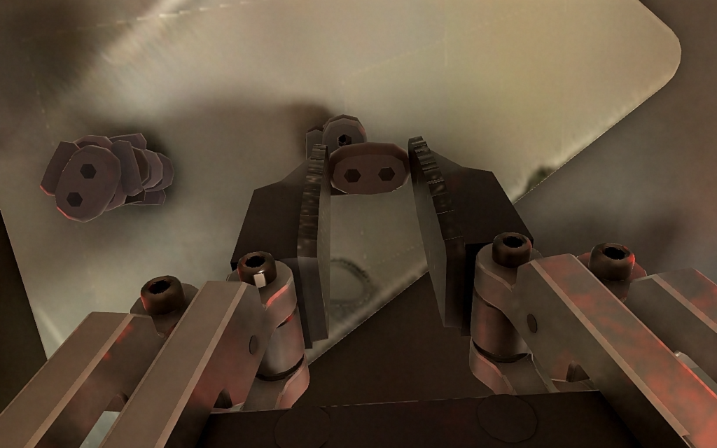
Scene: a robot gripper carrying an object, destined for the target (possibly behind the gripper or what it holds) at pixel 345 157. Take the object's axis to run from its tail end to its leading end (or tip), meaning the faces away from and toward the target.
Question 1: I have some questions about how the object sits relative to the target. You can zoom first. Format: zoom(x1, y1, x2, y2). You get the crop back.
zoom(300, 90, 460, 250)
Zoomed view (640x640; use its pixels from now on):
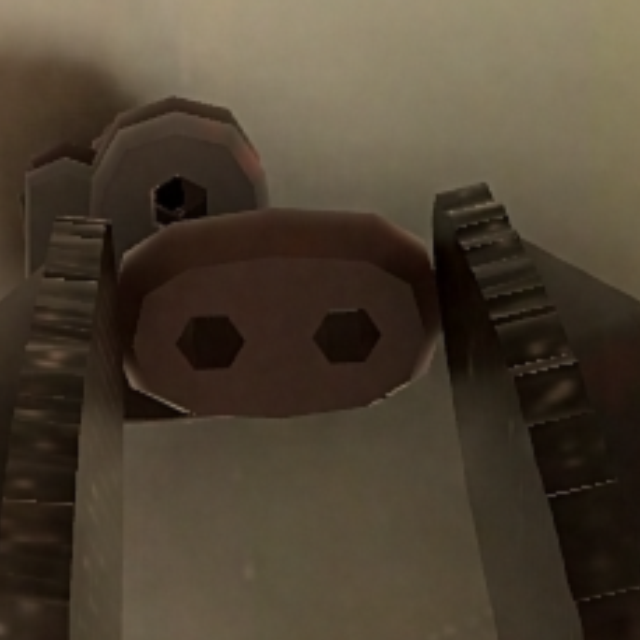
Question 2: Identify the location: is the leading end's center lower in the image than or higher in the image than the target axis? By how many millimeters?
lower, 1 mm
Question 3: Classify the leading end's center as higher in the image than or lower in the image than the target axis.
lower
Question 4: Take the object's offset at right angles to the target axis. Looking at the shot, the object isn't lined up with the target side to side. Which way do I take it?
Left
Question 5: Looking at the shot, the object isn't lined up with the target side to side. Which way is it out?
Right
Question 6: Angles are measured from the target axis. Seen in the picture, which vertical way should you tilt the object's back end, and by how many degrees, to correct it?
Up, 23.2°
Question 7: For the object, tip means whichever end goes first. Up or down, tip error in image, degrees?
Up 23.2°
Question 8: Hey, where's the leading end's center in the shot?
(274, 289)
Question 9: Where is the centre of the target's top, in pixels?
(181, 270)
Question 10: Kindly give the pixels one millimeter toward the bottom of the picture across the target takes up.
14.1
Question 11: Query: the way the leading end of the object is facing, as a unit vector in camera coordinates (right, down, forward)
[-0.02, -0.56, 0.83]
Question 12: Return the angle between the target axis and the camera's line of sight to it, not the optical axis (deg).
3.5°
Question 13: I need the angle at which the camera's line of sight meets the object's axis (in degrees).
27.1°
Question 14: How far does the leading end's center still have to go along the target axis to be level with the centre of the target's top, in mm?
Can't tell exactly from nearly end-on: probably 0 to 15 mm. A look from the side would settle it.
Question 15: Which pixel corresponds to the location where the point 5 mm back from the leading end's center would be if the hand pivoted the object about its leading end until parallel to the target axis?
(276, 294)
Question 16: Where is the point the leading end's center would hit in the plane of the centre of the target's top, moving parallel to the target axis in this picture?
(272, 283)
